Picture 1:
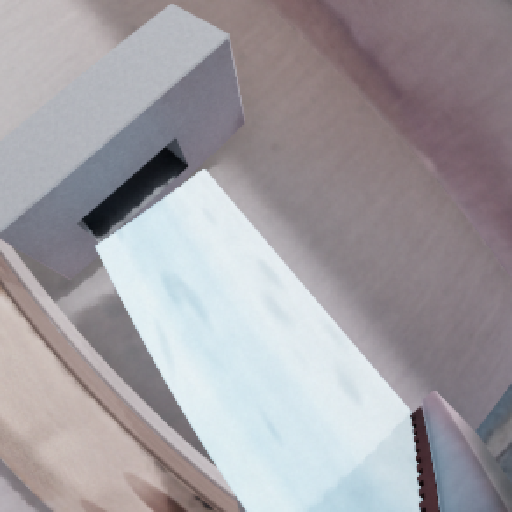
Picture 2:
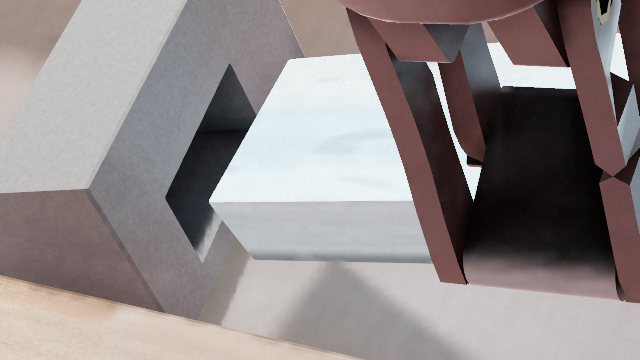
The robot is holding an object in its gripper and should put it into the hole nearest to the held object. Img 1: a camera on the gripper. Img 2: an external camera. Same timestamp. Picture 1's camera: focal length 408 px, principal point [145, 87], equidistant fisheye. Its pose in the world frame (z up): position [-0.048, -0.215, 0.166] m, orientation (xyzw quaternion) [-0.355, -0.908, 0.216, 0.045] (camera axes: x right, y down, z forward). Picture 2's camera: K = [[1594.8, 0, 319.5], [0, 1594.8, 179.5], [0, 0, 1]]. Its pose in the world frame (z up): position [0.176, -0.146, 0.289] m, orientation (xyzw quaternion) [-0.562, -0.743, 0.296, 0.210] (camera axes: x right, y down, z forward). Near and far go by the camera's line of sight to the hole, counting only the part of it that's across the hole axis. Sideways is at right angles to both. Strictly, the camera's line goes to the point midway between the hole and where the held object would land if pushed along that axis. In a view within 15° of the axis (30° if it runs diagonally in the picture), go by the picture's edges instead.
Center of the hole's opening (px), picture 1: [136, 193]
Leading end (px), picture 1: [160, 220]
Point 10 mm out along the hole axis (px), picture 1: [154, 211]
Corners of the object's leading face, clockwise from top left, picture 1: [94, 245], [204, 167], [220, 195], [122, 265]
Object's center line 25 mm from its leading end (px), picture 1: [198, 277]
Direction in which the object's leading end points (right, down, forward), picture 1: [-0.43, -0.49, 0.76]
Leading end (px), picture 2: [271, 158]
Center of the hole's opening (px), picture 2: [216, 160]
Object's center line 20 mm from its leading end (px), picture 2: [342, 156]
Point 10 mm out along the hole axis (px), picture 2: [254, 158]
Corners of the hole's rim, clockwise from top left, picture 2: [229, 62], [262, 127], [202, 263], [164, 197]
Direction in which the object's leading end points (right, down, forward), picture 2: [-0.79, 0.01, 0.62]
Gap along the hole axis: 14.4 mm
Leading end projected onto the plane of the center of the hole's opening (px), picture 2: [215, 161]
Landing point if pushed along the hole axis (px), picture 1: [135, 194]
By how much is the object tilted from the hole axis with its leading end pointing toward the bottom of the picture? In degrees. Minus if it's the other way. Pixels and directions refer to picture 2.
-1
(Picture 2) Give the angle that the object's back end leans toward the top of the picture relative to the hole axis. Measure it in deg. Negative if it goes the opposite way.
-1
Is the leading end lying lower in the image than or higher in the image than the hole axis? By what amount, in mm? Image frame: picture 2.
Lower, 0.1 mm
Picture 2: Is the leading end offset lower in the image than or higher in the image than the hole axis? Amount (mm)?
Lower, 0.1 mm
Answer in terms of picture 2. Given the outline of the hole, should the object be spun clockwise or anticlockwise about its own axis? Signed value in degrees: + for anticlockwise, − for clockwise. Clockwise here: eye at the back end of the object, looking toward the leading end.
-3
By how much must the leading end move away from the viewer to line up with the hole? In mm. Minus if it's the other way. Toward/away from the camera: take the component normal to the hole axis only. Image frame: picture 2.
0.5
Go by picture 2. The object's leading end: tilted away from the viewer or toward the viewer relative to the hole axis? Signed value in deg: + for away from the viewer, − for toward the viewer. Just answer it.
12
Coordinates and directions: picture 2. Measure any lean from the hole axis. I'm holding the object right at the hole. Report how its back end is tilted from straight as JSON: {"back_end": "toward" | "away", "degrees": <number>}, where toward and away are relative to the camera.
{"back_end": "toward", "degrees": 12}
